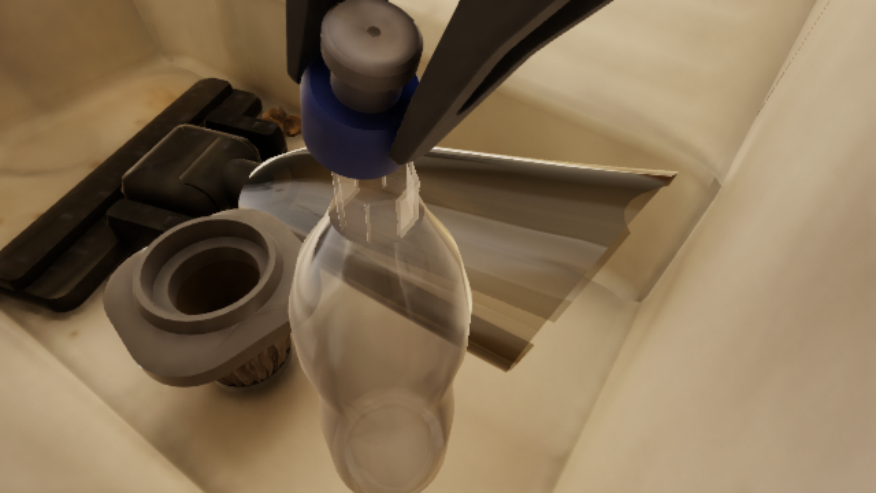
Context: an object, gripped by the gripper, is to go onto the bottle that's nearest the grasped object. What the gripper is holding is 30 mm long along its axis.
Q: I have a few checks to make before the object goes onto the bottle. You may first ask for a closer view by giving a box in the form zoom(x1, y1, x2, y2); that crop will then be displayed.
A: zoom(230, 0, 520, 290)
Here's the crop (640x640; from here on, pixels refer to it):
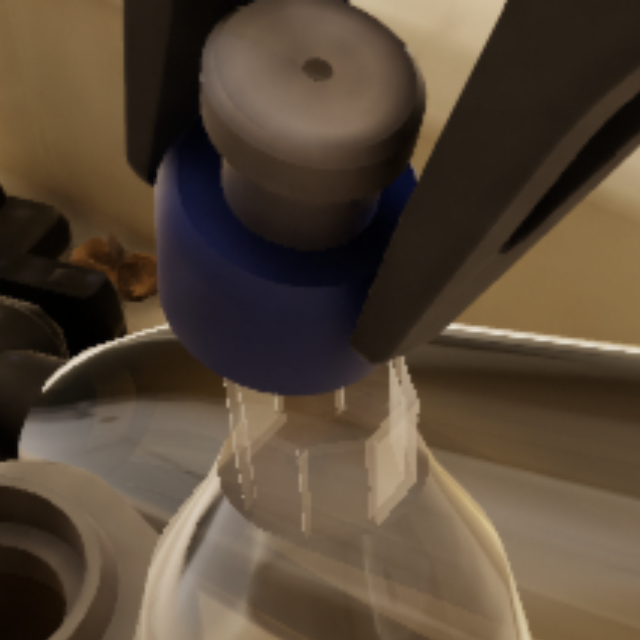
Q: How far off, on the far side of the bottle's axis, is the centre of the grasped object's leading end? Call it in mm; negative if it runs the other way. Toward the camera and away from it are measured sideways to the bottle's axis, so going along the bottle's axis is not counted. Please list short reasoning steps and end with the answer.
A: Bottom at (286, 286), bottle at (320, 388)
Gap along the axis ≈ 7.9 mm
Pushed straight on, it lands at (291, 345)
Its miss has a component of 44.5 px further from the camera
Scale that way ≈ 6.0 px/mm
Offset = 44.5 / 6.0 = 7.4 mm
Answer: 7.4
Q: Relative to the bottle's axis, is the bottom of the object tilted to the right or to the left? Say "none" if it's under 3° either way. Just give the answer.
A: Left
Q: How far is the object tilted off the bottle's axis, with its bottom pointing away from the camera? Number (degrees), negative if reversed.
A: 19
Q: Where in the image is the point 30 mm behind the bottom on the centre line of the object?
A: (318, 69)
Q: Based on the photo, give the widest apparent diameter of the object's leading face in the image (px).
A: 253 px
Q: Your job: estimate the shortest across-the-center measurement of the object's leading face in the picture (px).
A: 206 px
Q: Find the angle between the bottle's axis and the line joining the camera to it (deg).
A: 48°
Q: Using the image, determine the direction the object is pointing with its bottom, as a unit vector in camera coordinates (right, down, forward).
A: [-0.23, 0.37, 0.90]
